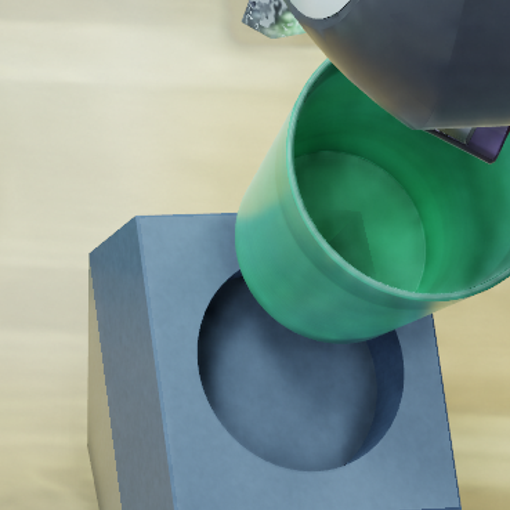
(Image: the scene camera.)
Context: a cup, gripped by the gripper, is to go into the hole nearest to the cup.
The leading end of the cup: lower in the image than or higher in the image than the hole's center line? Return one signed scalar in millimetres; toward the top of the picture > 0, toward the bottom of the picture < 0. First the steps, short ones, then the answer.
Leading end at (332, 245), hole at (301, 362)
Gap along the axis ≈ 6.4 mm
Pushed straight in, it lands at (323, 251)
Its miss has a component of 113.6 px toward the top of the picture
Scale that way ≈ 3.45 px/mm
Offset = 113.6 / 3.45 = 32.9 mm
Answer: 32.9
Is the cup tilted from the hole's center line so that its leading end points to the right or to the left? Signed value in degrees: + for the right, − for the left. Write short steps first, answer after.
Leading end at (332, 245)
50 mm back along its center line: (385, 197)
If it were straight, that would be at (403, 194)
The difference has a component of 18.3 px to the left
At about 3.46 px/mm, that's 18.3 / 3.46 = 5.3 mm
Its tail end leans asin(5.3 / 50) = 6° that way, so its leading end points to the right
Answer: 6
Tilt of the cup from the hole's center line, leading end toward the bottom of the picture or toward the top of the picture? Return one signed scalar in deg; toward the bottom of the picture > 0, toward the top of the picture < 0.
-2
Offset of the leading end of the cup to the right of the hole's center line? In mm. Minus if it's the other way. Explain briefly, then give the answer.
Leading end at (332, 245), hole at (301, 362)
Gap along the axis ≈ 6.4 mm
Pushed straight in, it lands at (323, 251)
Its miss has a component of 21.4 px to the right
Scale that way ≈ 3.35 px/mm
Offset = 21.4 / 3.35 = 6.4 mm
Answer: 6.4
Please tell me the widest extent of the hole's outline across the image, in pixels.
224 px
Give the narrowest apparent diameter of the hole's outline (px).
198 px
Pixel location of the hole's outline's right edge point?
(404, 374)
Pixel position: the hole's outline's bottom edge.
(301, 471)
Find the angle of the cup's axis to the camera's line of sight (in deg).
22°
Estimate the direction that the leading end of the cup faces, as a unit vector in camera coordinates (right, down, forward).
[-0.29, 0.24, 0.93]
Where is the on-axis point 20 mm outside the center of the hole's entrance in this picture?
(329, 344)
